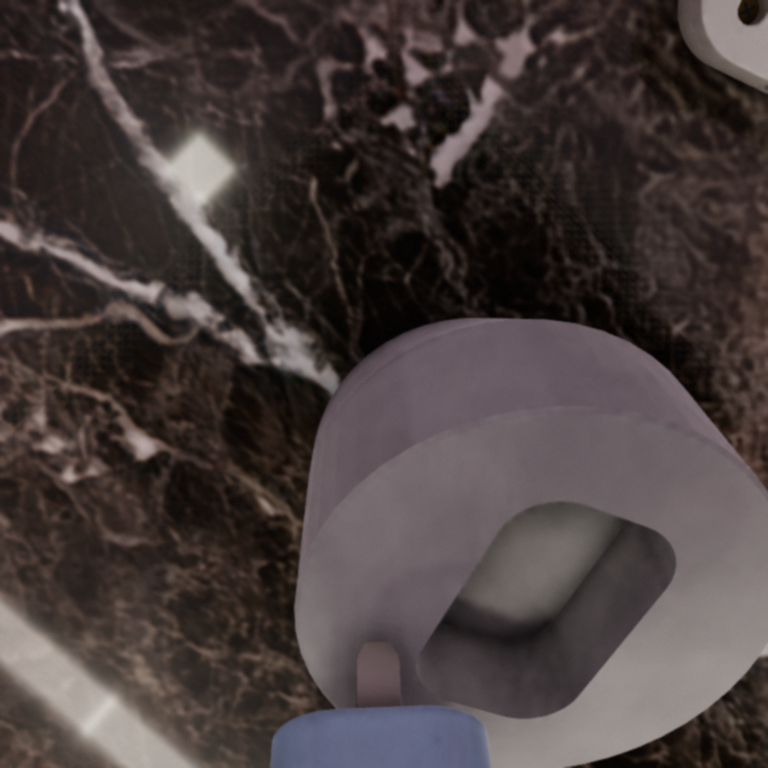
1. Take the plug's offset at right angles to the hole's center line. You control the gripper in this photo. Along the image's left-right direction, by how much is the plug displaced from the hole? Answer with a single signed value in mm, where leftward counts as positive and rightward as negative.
+26.0 mm

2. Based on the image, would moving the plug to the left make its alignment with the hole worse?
Yes

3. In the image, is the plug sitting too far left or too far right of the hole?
Left

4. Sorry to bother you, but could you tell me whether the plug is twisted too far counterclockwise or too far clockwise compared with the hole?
Counterclockwise

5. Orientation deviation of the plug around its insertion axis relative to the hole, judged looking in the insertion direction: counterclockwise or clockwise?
counterclockwise

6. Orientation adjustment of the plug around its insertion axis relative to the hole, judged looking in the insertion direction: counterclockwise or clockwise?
clockwise

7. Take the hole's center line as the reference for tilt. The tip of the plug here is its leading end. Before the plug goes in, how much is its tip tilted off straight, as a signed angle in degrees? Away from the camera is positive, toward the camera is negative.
-13°

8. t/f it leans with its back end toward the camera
false

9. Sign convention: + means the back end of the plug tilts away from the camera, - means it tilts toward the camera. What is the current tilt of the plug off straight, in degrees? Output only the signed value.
+13

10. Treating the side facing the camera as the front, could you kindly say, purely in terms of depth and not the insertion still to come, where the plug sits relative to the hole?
Behind it

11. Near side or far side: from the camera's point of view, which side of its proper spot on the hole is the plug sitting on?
Far side
